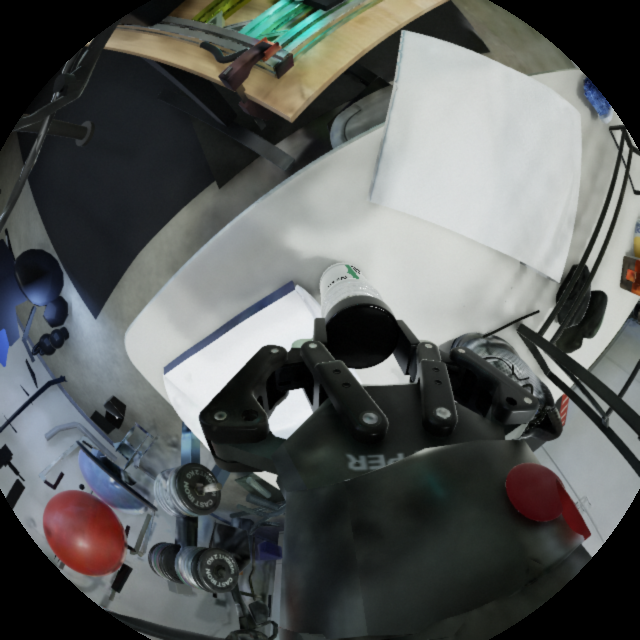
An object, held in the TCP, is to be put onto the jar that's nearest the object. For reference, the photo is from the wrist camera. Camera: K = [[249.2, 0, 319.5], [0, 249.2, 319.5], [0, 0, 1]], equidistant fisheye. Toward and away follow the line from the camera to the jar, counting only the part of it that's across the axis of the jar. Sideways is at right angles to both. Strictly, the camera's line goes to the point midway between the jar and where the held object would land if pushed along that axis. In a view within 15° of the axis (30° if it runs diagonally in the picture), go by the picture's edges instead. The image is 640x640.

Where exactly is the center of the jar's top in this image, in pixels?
[356, 320]
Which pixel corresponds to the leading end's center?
[359, 329]
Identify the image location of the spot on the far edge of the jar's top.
[366, 346]
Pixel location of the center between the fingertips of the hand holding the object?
[357, 330]
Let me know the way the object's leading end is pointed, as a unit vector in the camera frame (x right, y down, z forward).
[0.02, -0.49, 0.87]
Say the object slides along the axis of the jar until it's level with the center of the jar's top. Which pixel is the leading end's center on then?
[358, 326]
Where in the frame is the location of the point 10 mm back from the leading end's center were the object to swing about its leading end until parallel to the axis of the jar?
[361, 335]
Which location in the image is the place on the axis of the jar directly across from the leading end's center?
[357, 323]
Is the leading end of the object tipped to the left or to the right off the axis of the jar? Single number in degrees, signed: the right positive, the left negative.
4.4
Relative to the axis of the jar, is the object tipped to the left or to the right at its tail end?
left
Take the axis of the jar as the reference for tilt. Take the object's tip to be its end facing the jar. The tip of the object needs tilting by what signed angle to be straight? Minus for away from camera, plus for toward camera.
-5.9°
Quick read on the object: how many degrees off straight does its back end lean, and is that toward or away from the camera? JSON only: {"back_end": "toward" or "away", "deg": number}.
{"back_end": "away", "deg": 5.9}
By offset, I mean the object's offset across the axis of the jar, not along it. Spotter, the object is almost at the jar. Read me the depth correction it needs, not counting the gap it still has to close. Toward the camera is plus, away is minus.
+4.5 mm
